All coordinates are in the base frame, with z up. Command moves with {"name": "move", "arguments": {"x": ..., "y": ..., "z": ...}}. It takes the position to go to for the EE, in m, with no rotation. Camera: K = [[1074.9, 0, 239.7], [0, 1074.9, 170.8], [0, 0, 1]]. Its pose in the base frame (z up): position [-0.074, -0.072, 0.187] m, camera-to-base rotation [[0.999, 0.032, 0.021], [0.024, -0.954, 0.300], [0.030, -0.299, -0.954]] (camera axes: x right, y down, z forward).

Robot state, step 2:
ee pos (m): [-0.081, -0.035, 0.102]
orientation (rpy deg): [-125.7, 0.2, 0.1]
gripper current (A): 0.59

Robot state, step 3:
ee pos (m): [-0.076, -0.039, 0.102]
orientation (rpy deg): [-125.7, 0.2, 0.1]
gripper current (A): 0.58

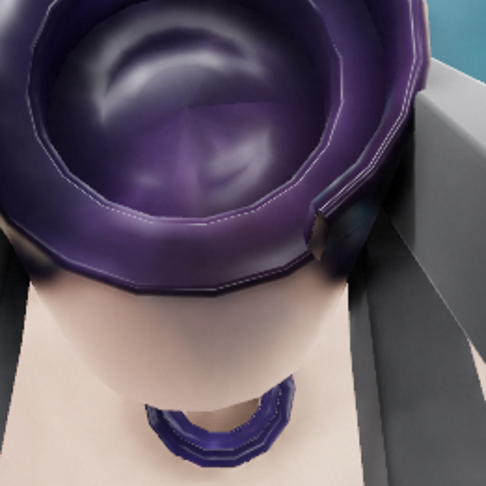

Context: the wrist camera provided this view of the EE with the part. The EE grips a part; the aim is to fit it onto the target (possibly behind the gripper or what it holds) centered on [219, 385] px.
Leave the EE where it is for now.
{"name": "move", "arguments": {"x": -0.076, "y": -0.039, "z": 0.102}}
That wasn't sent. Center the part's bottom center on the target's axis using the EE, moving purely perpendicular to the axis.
{"name": "move", "arguments": {"x": -0.072, "y": -0.044, "z": 0.102}}
